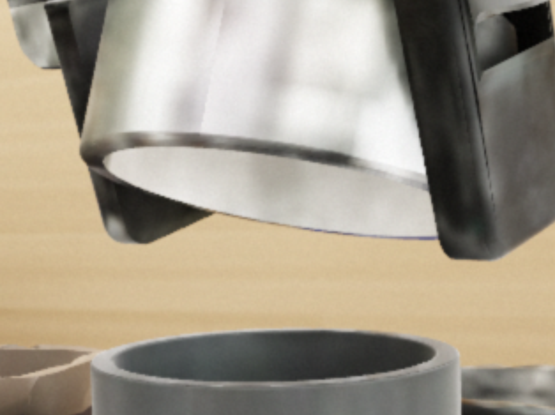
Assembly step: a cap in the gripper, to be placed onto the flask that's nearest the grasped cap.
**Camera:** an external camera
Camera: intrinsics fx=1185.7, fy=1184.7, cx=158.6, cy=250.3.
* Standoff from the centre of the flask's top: 20.5 mm
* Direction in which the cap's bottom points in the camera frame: [-0.18, 0.98, -0.11]
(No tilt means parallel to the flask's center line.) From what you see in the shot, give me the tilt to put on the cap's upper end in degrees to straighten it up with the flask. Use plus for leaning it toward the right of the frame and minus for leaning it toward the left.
-11.6°
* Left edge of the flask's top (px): (90, 357)
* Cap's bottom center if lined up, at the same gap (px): (266, 197)
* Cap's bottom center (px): (285, 196)
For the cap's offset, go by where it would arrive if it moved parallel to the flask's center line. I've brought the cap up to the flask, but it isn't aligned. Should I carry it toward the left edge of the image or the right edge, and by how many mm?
The left edge, 2.5 mm
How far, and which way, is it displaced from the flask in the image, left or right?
2.5 mm right
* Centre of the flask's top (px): (272, 352)
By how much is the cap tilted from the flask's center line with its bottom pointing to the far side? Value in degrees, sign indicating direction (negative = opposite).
-11.5
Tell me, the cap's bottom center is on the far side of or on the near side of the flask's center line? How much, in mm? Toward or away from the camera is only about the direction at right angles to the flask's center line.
2.5 mm to the far side
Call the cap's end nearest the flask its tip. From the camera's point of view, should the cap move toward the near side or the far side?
Toward the near side.
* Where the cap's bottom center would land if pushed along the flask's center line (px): (290, 349)
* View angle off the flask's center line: 81.1°
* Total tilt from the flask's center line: 16.3°
